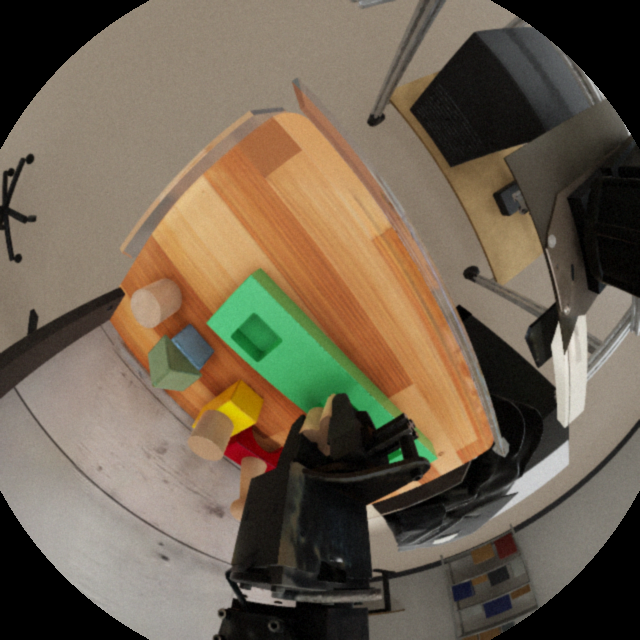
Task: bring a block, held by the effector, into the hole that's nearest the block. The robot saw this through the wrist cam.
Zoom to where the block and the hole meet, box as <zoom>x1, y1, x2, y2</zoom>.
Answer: <zoom>260, 320, 420, 480</zoom>
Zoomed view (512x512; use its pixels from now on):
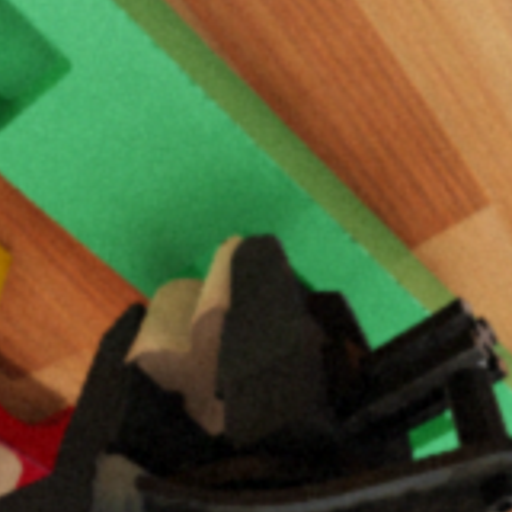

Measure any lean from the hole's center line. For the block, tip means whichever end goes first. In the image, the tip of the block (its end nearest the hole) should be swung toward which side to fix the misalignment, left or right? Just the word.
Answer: left

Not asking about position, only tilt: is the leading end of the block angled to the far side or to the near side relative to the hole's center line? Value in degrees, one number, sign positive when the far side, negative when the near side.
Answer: 10

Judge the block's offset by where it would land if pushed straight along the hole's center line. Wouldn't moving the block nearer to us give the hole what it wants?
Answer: No

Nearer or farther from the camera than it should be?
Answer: nearer

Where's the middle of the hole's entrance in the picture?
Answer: (239, 287)

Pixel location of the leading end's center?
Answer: (233, 302)

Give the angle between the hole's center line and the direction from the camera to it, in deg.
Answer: 43

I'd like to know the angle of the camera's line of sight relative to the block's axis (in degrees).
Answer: 35

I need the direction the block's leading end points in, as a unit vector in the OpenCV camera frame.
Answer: [0.19, -0.21, 0.96]

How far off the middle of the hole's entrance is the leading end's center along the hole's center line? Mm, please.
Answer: 17.4 mm

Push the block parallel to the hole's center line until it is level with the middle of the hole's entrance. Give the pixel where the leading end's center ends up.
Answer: (232, 249)

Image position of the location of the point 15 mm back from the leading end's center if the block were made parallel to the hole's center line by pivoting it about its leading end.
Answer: (234, 355)
